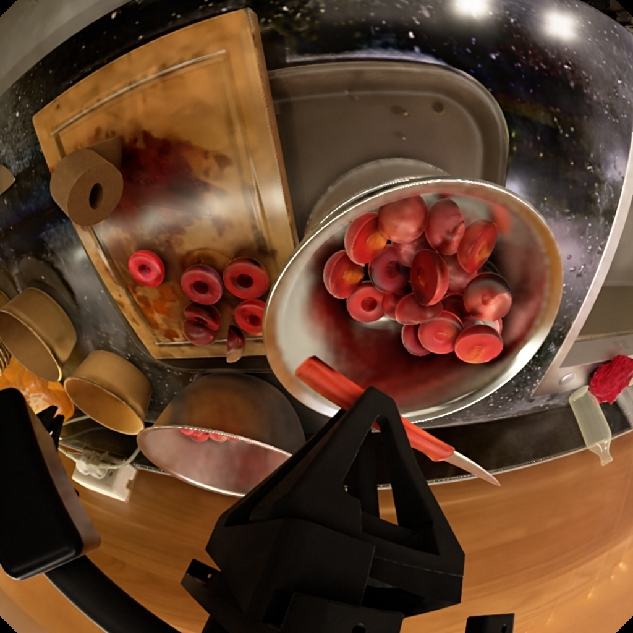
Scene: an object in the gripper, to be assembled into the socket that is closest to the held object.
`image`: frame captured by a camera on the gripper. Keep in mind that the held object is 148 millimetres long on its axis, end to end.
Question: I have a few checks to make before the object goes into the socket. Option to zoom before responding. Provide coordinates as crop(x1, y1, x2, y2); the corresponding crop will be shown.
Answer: crop(50, 100, 400, 450)
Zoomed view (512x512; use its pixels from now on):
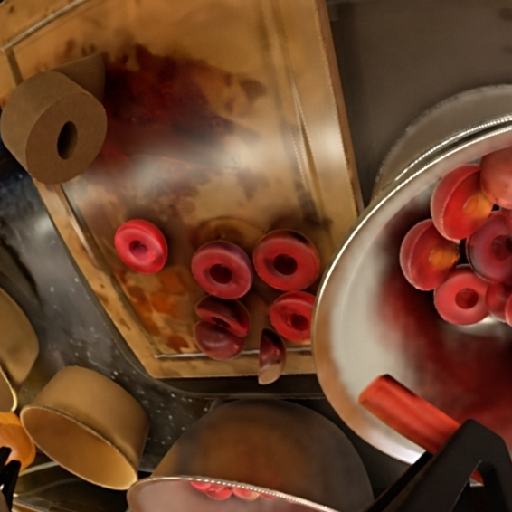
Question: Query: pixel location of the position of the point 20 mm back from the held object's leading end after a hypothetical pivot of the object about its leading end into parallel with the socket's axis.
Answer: (422, 427)
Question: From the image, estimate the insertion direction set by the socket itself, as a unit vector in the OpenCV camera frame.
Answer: [-0.80, -0.59, 0.06]
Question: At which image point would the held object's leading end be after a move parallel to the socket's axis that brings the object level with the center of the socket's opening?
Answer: (76, 148)
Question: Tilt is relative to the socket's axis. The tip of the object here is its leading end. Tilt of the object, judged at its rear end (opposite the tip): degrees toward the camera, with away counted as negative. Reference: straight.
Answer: -10°
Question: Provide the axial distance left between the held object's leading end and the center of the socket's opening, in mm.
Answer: 148 mm
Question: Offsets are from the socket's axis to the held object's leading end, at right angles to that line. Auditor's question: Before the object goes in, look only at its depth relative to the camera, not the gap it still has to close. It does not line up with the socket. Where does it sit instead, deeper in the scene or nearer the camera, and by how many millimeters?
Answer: Deeper in the scene, 7 mm
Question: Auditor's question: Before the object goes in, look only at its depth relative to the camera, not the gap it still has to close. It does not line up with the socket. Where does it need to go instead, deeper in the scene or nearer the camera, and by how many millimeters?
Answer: Nearer the camera, 7 mm
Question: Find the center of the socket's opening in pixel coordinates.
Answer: (67, 140)
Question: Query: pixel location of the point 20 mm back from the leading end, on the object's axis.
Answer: (421, 423)
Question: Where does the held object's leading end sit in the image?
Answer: (366, 386)
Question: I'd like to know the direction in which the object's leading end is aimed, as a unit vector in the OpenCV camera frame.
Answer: [-0.81, -0.58, -0.11]
